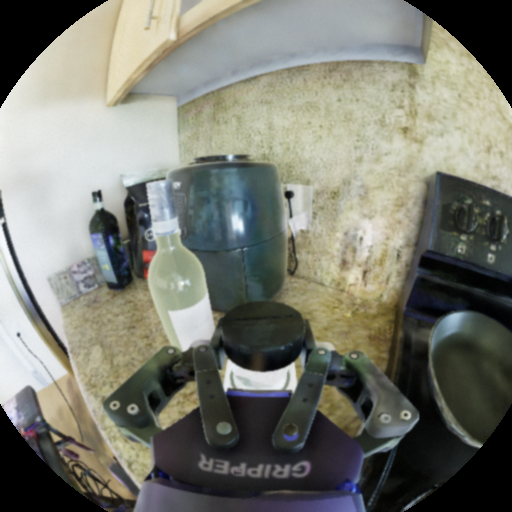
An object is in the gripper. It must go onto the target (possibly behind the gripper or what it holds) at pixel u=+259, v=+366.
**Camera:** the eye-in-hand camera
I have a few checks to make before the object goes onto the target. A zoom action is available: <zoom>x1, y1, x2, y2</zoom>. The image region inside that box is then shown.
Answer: <zoom>170, 280, 330, 440</zoom>
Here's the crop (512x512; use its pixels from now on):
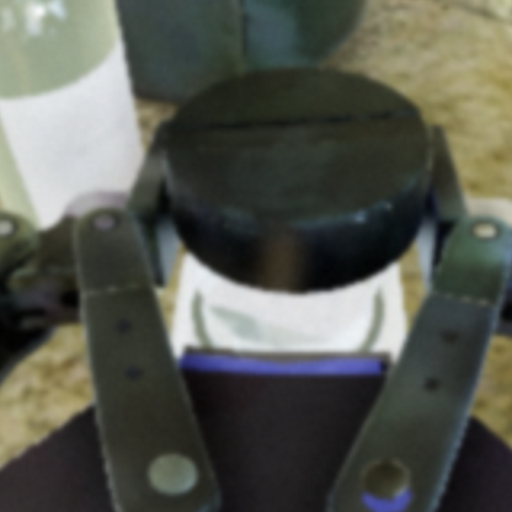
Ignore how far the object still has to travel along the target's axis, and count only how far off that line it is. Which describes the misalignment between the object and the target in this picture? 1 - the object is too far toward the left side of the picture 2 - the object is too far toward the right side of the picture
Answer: 2
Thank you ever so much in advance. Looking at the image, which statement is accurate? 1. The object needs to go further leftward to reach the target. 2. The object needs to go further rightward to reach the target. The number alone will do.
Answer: 1
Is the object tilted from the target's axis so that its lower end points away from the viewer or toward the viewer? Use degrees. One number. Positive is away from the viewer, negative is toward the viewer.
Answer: -9
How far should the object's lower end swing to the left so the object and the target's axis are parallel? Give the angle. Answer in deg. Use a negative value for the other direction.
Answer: 0
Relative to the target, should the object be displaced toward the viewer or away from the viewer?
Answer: Away from the viewer
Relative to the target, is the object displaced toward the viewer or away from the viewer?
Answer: Toward the viewer
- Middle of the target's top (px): (287, 275)
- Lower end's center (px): (298, 201)
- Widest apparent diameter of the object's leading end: 252 px
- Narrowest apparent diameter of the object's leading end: 165 px
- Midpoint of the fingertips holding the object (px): (300, 151)
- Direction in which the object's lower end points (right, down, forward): [0.02, 0.96, 0.30]
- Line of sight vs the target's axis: 33°
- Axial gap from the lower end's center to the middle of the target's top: 40.3 mm
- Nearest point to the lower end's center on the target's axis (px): (285, 179)
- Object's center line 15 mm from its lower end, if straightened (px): (297, 155)
